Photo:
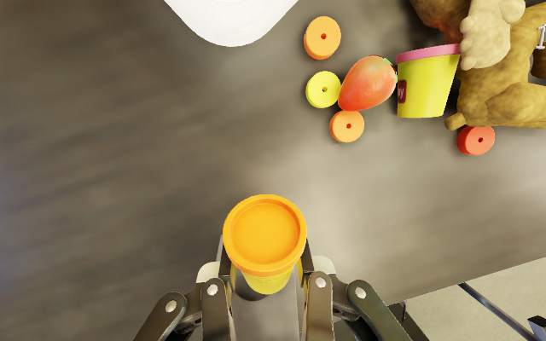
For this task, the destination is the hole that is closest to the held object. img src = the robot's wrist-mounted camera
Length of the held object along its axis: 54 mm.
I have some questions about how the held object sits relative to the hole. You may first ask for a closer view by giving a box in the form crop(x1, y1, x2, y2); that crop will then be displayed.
crop(210, 200, 330, 320)
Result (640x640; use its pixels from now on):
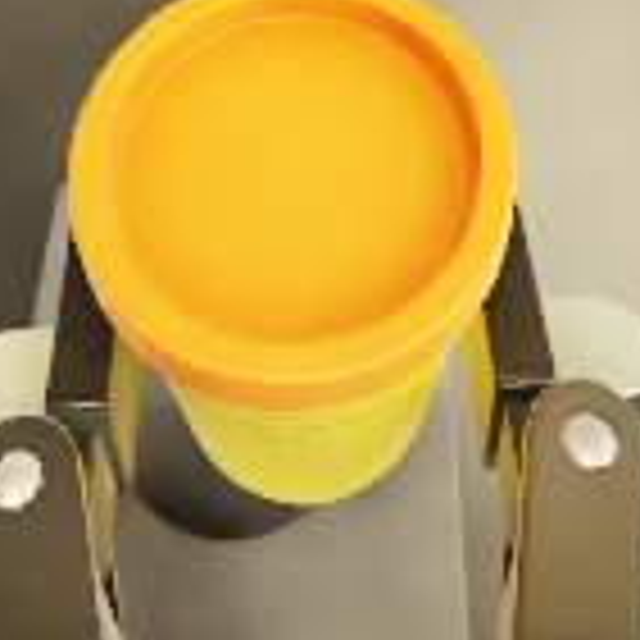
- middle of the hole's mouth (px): x=236, y=378
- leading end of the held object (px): x=306, y=354
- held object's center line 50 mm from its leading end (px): x=293, y=159
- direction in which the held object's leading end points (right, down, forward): [0.01, 0.76, 0.65]
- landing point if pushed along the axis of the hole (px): x=308, y=397
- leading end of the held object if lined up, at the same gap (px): x=229, y=334
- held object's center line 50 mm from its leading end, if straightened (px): x=300, y=194

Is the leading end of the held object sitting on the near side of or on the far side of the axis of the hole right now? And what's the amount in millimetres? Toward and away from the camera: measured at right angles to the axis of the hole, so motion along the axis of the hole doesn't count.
near side, 5 mm

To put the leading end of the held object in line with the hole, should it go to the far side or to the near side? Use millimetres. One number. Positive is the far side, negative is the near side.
5

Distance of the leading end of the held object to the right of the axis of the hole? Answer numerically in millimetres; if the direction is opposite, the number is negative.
11

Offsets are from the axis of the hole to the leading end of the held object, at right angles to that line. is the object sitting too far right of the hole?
yes

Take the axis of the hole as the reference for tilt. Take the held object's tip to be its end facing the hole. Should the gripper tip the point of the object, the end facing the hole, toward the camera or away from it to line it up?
Away from it

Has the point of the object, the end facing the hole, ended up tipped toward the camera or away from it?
Toward the camera
